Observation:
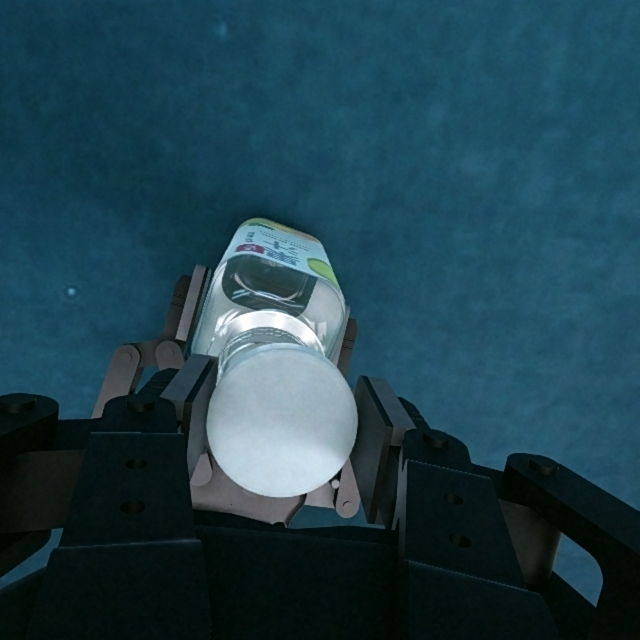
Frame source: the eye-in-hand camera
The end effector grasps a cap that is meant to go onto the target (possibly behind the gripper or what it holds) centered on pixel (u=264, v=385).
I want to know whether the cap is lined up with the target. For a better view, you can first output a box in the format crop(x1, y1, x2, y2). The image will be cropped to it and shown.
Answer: crop(130, 200, 450, 520)
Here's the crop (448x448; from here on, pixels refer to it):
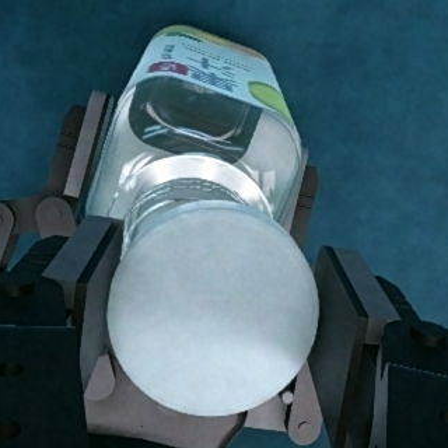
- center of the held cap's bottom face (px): (213, 298)
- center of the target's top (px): (188, 259)
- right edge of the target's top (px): (255, 261)
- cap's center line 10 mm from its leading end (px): (214, 311)
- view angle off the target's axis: 26.6°
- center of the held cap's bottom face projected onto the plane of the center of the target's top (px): (214, 231)
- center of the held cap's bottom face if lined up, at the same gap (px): (182, 330)
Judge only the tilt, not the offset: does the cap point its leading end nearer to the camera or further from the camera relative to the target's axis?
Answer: further
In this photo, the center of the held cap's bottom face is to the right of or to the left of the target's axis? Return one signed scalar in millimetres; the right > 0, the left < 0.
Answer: 5.8
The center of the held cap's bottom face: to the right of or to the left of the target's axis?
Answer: right
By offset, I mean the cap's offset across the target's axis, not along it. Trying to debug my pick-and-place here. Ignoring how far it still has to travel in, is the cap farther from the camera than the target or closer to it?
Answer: Closer
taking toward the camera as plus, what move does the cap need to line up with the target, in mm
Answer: -7.5 mm
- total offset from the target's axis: 9.5 mm
